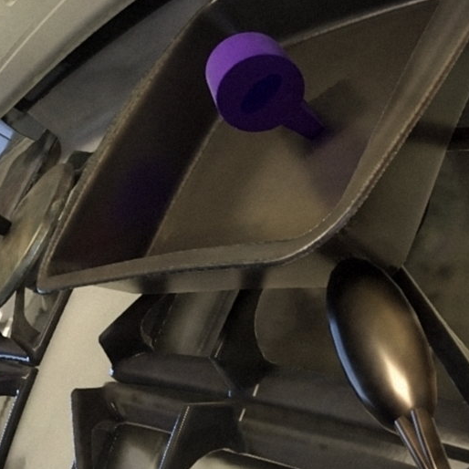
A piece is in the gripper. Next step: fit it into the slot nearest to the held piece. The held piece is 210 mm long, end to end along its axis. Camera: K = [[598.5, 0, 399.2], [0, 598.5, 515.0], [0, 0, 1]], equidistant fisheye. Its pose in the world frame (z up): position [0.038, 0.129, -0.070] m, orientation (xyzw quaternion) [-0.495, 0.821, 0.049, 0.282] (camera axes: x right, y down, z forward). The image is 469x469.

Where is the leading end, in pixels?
[339, 262]
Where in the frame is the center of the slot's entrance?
[260, 94]
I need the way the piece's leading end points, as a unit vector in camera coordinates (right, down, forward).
[-0.35, -0.84, 0.42]
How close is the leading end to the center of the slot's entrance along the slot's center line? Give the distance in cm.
12.43 cm
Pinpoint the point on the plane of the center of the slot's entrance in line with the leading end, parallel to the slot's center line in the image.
[254, 98]
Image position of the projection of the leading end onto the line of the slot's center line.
[350, 256]
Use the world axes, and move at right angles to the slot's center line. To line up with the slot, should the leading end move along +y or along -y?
-y
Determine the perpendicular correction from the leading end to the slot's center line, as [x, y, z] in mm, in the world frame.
[0.0, -3.1, -0.7]
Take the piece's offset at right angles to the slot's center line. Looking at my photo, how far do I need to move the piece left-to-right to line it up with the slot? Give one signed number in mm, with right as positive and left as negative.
+3.2 mm
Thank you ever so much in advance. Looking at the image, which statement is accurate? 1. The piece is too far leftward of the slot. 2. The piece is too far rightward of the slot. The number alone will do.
1
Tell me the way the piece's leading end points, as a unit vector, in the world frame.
[1.00, 0.00, -0.01]
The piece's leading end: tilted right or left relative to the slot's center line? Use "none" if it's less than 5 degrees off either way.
none
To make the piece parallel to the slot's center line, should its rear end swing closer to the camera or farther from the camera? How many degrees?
0.4 degrees farther
